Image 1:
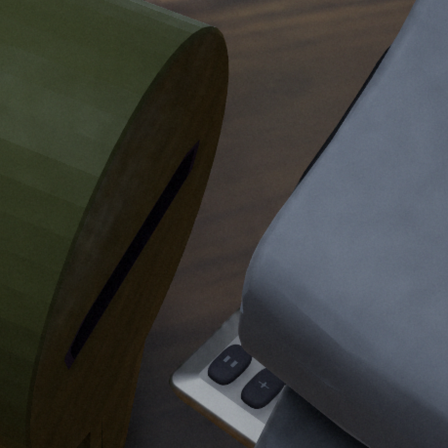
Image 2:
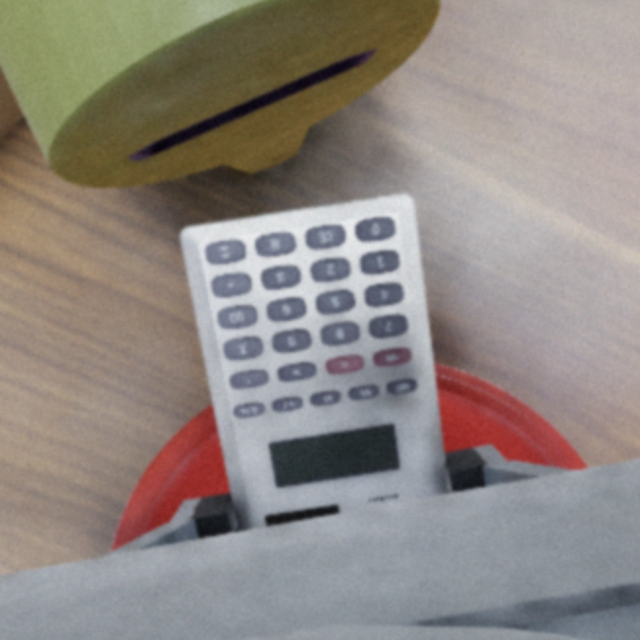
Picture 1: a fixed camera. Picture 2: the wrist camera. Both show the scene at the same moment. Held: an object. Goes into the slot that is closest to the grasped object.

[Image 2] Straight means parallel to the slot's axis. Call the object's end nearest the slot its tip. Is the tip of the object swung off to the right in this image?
Yes.

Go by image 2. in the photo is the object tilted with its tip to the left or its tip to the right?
right

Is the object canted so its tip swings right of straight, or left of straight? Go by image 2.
Right
